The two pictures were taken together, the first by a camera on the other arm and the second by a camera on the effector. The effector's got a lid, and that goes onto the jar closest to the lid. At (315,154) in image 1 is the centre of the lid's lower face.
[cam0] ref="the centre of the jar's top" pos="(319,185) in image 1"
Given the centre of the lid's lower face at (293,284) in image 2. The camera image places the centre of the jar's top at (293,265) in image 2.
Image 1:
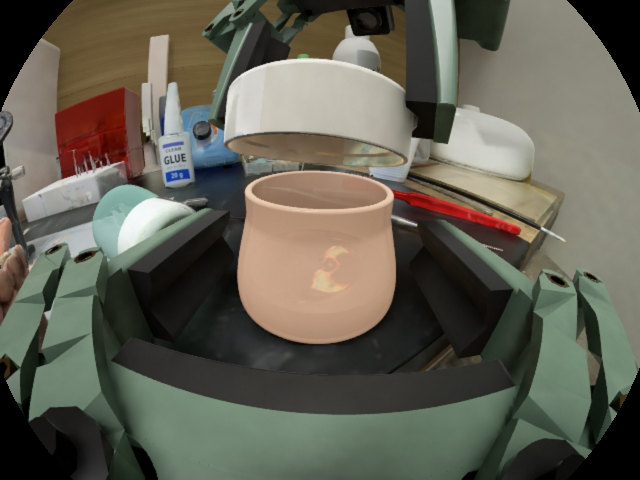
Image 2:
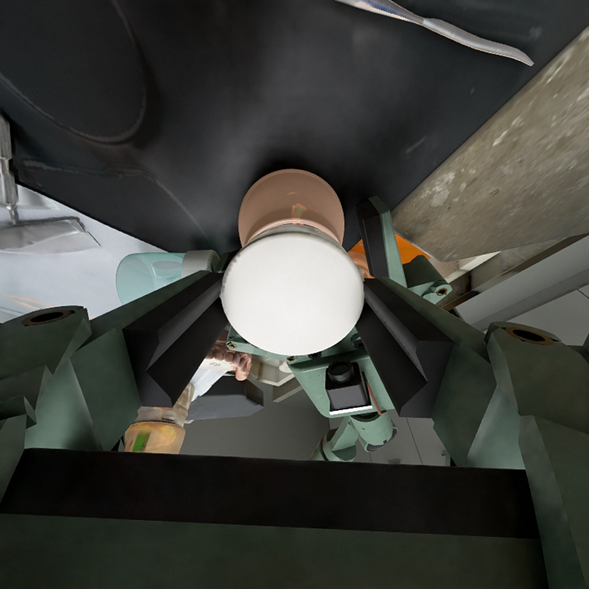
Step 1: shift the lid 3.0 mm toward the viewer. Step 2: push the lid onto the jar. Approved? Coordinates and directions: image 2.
No. Tilt the lid's tail end 3° to the right and 16° away from the viewer, pivoting on its leading end. Then make that move, and push it straight on.
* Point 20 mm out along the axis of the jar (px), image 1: (321,125)
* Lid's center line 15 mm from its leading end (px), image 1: (320,110)
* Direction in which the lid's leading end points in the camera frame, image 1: [-0.09, 0.97, 0.21]
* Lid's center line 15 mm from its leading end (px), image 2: (292,301)
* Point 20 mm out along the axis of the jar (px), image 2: (294,294)
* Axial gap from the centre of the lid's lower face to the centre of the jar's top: 10.6 mm
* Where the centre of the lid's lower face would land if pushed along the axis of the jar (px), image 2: (292,270)
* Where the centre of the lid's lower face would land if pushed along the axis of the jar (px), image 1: (314,186)

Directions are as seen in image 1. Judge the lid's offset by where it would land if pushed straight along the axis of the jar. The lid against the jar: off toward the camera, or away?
toward the camera

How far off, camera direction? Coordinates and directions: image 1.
2.6 mm too close to the camera.

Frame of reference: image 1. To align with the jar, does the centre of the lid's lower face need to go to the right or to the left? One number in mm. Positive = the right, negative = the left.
1.6

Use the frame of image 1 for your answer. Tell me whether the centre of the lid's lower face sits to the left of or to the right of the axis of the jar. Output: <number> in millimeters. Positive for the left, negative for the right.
1.6
